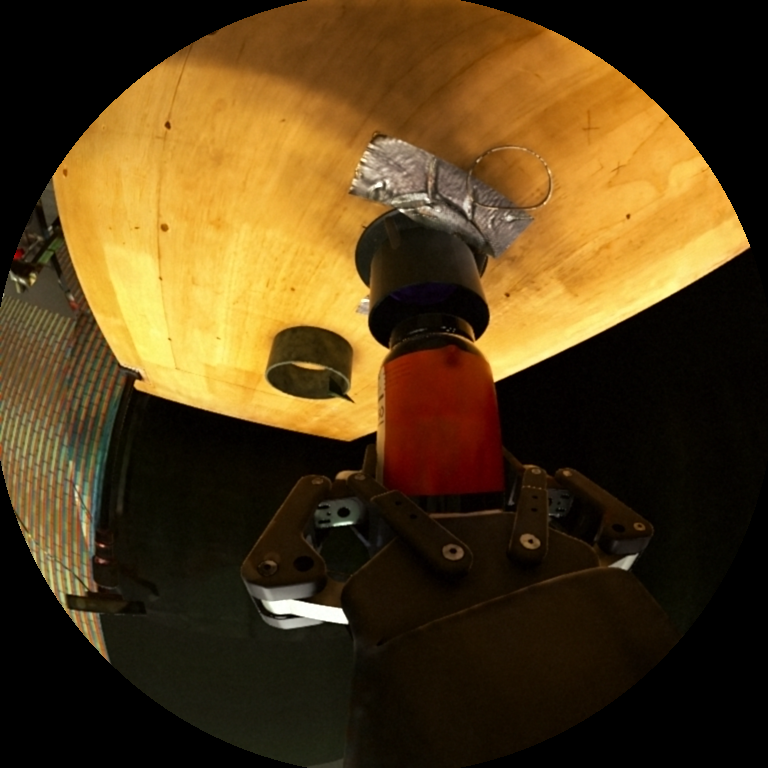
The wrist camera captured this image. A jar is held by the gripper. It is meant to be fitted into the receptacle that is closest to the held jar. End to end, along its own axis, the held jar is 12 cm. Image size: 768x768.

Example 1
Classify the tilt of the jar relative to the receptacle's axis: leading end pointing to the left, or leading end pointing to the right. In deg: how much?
0°

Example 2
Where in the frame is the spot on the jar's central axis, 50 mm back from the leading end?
(436,410)

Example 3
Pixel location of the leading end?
(431,339)

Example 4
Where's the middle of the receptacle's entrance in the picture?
(429,325)

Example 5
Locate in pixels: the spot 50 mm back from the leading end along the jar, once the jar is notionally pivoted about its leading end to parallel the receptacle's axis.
(437,410)

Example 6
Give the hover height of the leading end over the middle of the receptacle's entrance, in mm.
3.9 mm

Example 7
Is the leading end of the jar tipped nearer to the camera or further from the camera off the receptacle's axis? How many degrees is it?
Nearer, 1°

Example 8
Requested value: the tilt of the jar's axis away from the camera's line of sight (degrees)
56°

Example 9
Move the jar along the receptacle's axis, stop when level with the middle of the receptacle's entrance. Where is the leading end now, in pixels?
(431,334)

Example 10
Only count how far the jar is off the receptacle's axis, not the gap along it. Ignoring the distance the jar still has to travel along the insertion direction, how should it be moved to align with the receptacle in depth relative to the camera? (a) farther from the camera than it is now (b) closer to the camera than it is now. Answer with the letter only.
b
